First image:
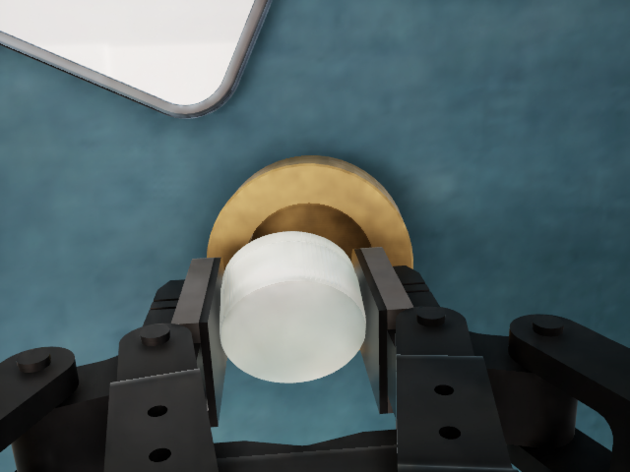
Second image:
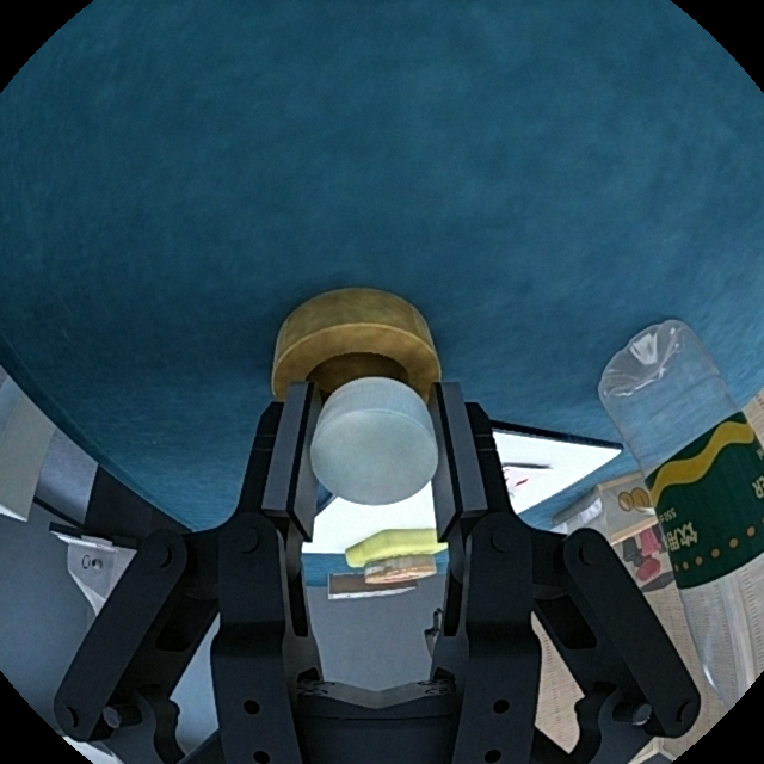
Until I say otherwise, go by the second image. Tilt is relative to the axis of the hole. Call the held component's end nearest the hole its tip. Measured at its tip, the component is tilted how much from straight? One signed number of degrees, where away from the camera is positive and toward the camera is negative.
+24°
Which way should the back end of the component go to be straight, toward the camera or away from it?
Away from the camera, by 24°.
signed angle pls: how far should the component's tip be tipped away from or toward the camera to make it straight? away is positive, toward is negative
-24°
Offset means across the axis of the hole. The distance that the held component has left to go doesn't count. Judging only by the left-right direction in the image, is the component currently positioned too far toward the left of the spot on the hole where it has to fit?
No
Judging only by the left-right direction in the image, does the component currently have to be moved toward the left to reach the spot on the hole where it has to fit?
Yes
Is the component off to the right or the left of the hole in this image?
The right
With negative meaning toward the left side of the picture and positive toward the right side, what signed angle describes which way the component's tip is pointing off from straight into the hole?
+5°
